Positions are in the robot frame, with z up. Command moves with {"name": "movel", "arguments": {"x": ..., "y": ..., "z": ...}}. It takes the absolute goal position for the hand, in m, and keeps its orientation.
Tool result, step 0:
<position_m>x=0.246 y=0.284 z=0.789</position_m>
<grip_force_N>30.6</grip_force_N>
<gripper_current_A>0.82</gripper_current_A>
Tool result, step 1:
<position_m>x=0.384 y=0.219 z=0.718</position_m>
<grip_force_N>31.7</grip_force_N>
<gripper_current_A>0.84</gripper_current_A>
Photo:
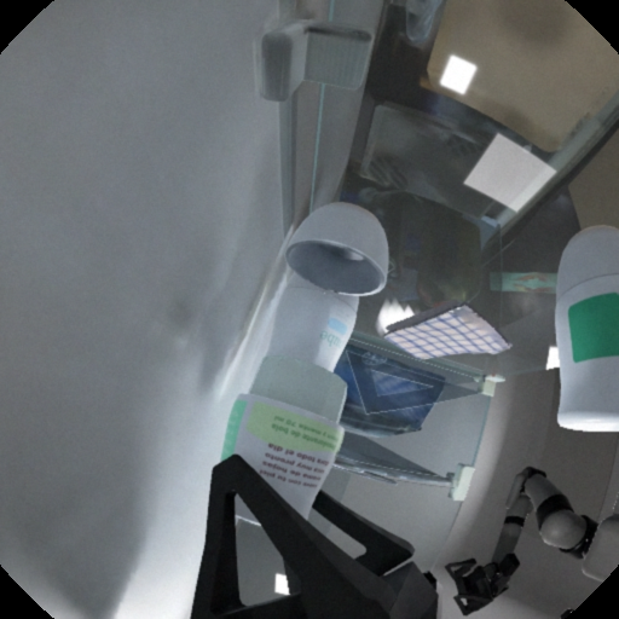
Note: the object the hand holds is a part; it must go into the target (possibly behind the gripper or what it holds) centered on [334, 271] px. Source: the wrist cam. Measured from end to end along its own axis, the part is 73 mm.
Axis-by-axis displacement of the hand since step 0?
x=0.138 y=-0.065 z=-0.071
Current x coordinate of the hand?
0.384
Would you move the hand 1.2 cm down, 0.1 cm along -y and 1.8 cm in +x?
{"name": "movel", "arguments": {"x": 0.402, "y": 0.218, "z": 0.706}}
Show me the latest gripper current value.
0.84 A
